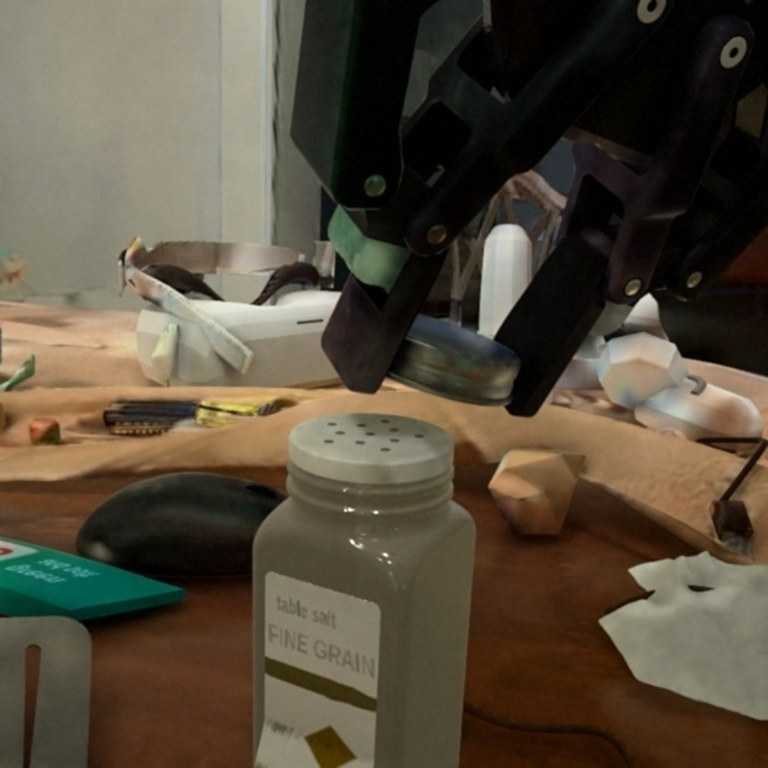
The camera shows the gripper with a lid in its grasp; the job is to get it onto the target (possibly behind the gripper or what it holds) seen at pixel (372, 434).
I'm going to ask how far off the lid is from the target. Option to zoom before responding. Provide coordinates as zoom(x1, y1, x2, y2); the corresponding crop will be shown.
zoom(140, 170, 610, 640)
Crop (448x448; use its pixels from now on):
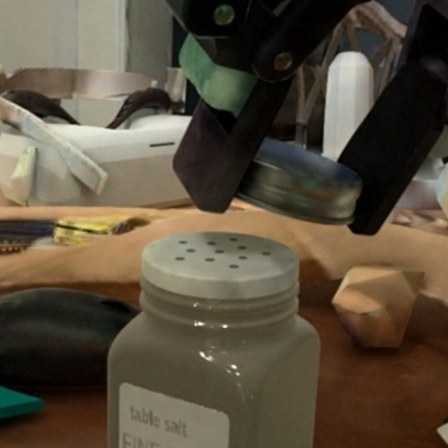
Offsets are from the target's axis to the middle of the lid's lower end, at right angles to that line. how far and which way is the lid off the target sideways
13.0 mm right
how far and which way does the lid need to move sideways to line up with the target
13.0 mm left
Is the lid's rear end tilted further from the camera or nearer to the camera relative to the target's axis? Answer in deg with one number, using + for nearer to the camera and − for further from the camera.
-1
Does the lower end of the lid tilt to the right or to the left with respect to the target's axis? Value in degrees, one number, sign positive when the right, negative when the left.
-15
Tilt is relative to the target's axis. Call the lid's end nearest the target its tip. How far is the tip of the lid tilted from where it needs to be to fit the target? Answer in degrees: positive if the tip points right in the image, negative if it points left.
-15°
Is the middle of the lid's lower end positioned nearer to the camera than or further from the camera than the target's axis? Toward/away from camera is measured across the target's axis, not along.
further
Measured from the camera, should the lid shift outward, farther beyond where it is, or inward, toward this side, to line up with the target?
Inward
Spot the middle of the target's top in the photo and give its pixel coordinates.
[221, 251]
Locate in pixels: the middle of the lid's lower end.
[274, 194]
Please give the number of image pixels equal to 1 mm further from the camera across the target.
1.2
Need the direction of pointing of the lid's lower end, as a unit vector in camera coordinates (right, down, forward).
[-0.30, 0.93, 0.23]
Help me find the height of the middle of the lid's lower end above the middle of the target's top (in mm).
10.2
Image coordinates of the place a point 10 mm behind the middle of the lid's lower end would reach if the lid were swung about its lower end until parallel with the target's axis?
[276, 157]
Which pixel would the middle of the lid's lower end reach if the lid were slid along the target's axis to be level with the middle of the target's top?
[272, 230]
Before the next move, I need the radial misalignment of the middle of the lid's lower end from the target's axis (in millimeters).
25.1
